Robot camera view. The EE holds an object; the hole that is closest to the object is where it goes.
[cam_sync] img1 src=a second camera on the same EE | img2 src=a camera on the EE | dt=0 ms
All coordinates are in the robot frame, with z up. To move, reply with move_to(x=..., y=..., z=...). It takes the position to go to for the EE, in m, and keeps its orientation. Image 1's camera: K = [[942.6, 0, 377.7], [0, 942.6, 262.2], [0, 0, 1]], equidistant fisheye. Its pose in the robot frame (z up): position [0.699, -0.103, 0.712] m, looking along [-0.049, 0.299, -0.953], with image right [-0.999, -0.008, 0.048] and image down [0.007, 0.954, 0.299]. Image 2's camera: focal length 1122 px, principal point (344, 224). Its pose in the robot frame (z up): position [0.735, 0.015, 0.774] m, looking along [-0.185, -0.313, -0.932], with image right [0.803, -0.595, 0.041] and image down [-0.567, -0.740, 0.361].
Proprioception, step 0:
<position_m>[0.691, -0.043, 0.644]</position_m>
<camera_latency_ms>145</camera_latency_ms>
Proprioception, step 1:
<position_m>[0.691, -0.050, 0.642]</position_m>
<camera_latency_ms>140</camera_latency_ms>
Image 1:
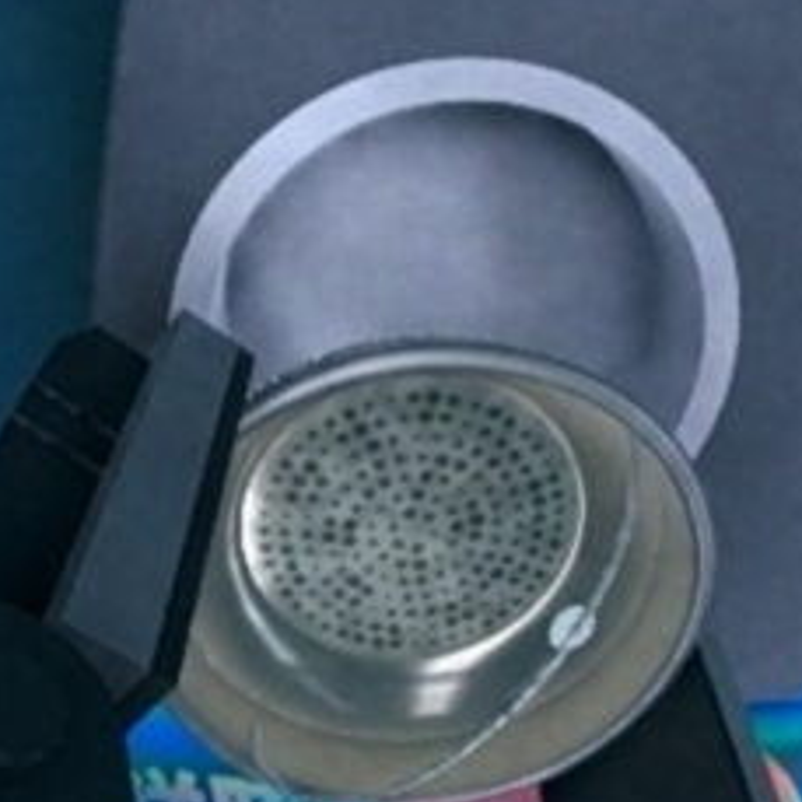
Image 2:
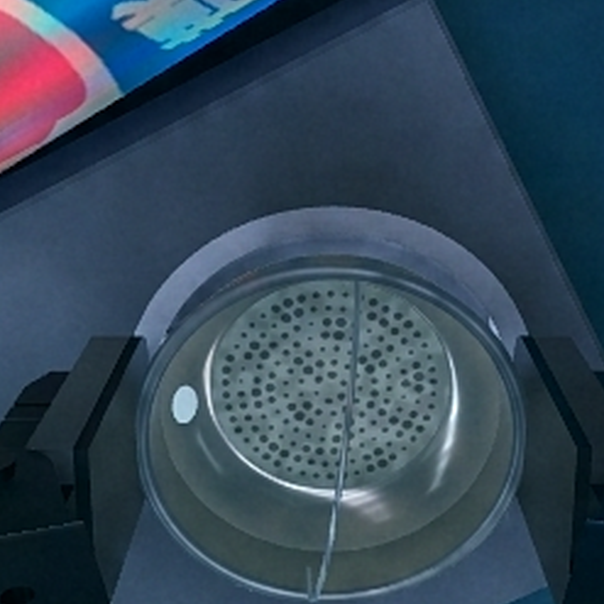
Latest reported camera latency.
140 ms
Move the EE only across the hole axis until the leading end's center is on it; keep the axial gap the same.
move_to(x=0.684, y=-0.061, z=0.642)
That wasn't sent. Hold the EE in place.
move_to(x=0.691, y=-0.050, z=0.642)
